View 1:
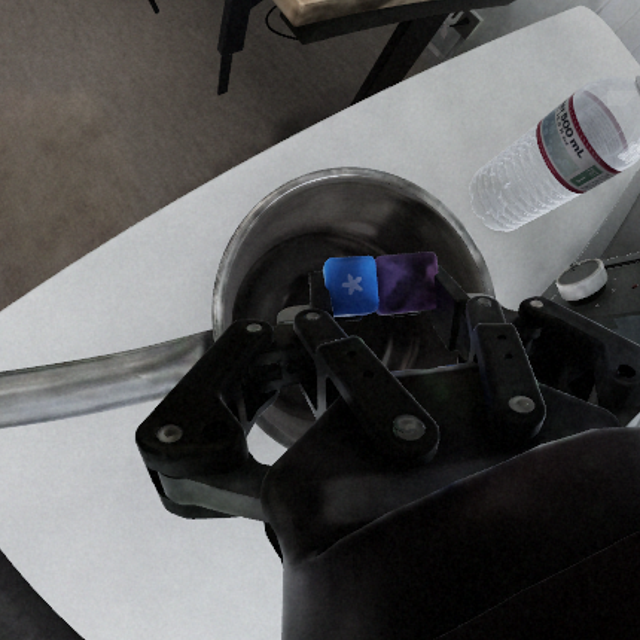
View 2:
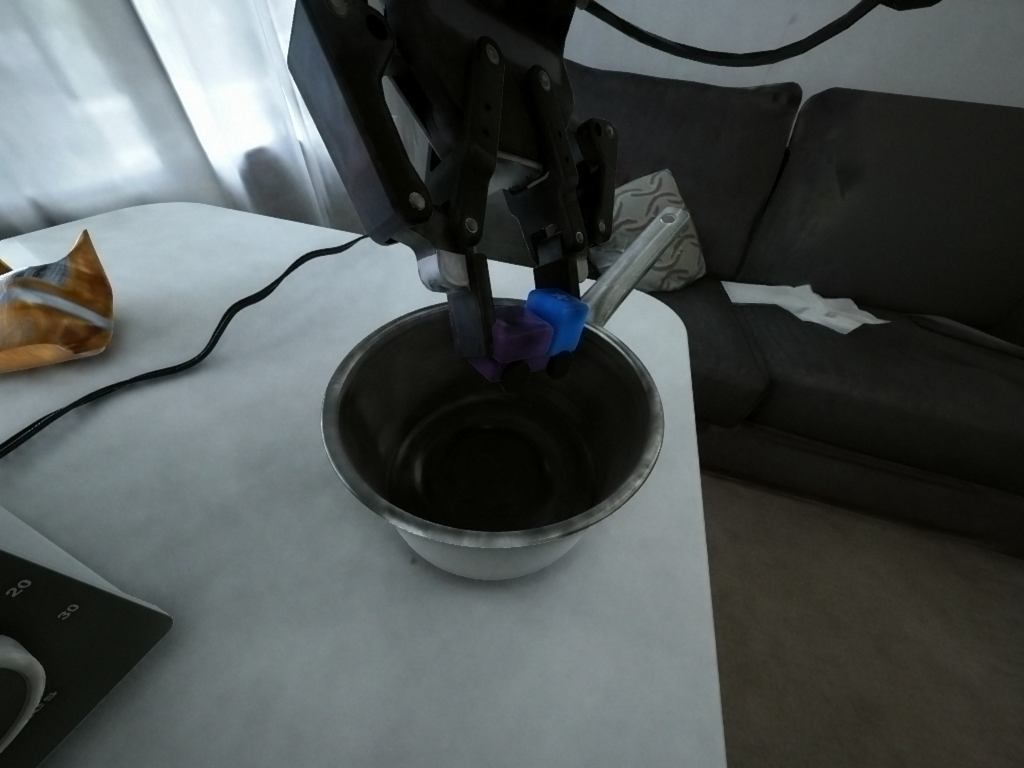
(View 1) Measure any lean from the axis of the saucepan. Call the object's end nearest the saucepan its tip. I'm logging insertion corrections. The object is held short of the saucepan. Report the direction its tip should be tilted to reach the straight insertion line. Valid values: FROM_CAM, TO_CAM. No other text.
TO_CAM
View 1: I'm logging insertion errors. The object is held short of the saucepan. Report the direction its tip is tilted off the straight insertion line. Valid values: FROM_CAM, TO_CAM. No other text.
FROM_CAM
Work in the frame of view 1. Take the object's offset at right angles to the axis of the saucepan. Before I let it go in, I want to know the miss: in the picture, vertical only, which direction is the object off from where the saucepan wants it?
Up
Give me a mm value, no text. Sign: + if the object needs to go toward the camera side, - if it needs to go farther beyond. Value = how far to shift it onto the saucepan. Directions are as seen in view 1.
-3.0
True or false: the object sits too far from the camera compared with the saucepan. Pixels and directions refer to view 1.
False
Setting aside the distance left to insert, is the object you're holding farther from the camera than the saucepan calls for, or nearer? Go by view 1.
Nearer
